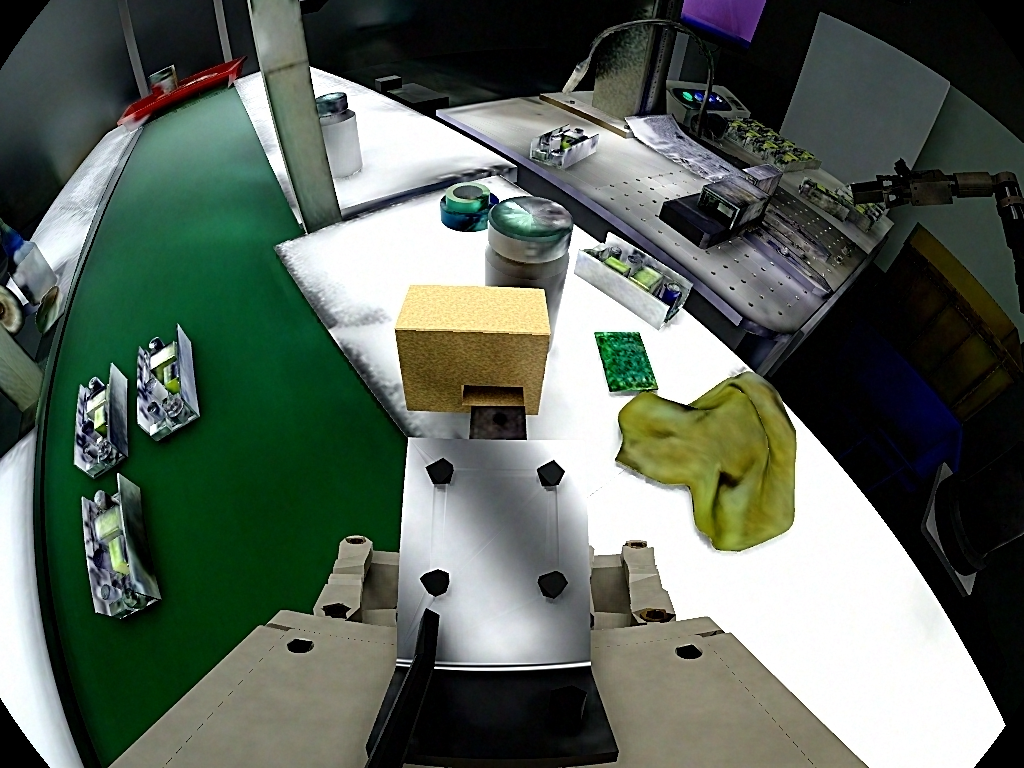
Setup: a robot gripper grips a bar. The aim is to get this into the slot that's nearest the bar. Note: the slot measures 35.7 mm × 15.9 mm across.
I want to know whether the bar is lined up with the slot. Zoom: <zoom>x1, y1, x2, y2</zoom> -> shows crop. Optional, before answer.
<zoom>430, 330, 570, 470</zoom>
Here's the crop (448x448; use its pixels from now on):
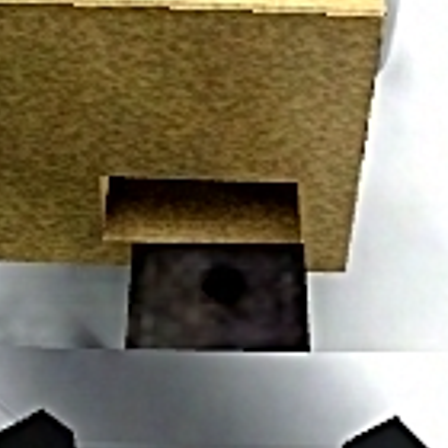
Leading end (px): (218, 262)
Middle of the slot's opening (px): (203, 212)
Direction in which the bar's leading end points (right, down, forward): [-0.02, -0.68, 0.73]

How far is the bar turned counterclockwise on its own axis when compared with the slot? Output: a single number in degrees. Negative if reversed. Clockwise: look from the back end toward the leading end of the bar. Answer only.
2

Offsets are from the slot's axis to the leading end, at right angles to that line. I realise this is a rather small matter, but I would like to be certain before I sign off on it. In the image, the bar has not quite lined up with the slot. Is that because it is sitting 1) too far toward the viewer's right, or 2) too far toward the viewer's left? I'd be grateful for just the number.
1

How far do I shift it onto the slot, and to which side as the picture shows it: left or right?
3 mm to the left
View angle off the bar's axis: 47°
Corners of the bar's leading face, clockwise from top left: (132, 241), (304, 244), (301, 283), (134, 280)
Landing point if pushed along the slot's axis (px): (218, 245)

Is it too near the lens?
No

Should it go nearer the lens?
Yes
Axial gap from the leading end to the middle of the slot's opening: 4 mm
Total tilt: 0°
